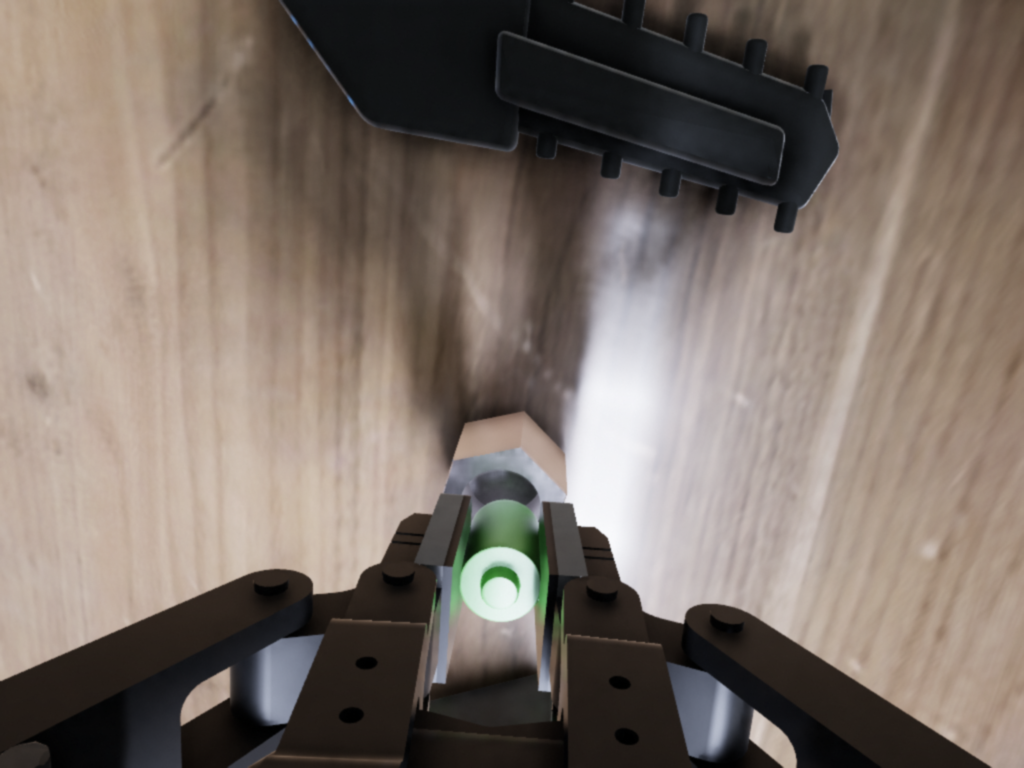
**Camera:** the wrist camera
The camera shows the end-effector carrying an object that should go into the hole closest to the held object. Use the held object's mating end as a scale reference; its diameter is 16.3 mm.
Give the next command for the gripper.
Swing the object's back end 4° farther from the camera, pivoting on its leading end. Shift the object 1.9 mm left and 4.2 mm closer to the camera. Then push it straight in.

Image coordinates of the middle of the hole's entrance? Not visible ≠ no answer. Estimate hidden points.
(500, 506)

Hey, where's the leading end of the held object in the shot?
(505, 532)

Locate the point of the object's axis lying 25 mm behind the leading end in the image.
(500, 586)

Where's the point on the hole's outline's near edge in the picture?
(505, 469)

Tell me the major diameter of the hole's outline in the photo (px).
81 px

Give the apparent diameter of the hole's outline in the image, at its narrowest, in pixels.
73 px

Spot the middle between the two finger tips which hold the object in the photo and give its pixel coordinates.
(502, 553)

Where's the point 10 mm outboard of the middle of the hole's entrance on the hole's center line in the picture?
(497, 527)

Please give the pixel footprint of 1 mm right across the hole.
4.3

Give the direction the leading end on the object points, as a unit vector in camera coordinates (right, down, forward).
[0.03, -0.22, 0.98]

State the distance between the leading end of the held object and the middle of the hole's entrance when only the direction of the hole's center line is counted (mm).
3.9 mm

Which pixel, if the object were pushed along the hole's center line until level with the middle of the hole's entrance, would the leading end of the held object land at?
(506, 524)

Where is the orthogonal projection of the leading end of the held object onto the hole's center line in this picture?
(499, 514)
